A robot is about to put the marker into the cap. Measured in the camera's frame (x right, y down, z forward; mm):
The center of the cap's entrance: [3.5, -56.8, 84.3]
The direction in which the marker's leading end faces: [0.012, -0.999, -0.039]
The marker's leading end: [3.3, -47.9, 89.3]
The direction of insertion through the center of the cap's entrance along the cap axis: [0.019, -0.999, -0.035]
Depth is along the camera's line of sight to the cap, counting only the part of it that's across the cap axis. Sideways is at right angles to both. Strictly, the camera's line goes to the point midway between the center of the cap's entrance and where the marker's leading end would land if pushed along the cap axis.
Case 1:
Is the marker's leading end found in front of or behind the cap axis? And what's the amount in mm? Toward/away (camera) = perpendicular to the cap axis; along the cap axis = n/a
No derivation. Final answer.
4.7 mm behind

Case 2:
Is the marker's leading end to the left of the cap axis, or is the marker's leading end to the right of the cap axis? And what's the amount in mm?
0.2 mm left

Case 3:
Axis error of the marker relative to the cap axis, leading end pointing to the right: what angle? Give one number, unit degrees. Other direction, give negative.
-0.4
